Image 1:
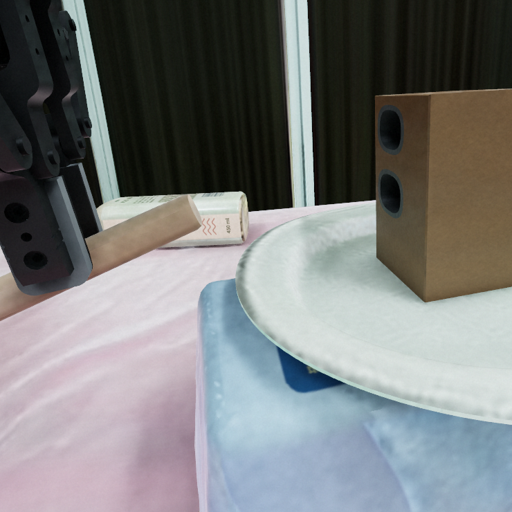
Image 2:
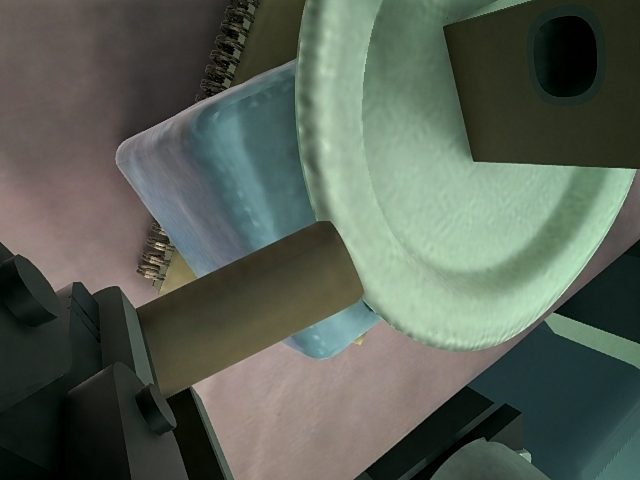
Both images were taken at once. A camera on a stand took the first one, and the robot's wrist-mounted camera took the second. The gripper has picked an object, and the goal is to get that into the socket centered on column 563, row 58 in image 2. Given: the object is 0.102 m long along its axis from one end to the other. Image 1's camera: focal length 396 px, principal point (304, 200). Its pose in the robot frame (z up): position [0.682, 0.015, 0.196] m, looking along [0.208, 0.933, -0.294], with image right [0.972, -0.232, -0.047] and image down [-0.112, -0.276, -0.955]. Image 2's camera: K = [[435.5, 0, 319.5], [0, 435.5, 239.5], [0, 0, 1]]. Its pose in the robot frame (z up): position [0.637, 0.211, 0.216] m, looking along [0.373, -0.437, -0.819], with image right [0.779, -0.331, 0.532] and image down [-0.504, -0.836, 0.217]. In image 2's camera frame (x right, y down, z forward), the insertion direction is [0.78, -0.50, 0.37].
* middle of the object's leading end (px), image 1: (195, 209)
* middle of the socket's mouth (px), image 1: (389, 193)
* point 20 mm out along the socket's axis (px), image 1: (348, 198)
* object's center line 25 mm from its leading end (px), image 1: (134, 237)
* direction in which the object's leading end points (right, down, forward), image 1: [0.90, -0.42, 0.13]
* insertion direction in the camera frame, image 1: [0.97, -0.11, 0.21]
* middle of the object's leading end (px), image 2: (346, 257)
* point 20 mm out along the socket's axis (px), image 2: (519, 85)
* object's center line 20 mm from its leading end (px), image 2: (255, 302)
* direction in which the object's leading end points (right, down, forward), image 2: [0.90, -0.43, 0.07]
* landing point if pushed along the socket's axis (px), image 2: (587, 92)
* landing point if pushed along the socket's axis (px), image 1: (399, 186)
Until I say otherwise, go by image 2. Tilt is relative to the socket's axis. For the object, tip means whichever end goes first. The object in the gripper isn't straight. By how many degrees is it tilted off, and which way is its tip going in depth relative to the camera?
18°, tip toward the camera
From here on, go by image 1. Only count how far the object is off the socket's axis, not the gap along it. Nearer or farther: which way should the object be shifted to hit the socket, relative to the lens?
Farther
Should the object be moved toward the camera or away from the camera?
away from the camera
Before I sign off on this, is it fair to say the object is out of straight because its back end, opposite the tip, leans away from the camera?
Yes
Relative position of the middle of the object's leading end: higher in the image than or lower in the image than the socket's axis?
higher
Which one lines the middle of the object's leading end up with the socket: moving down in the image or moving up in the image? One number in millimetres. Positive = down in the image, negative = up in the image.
2.5
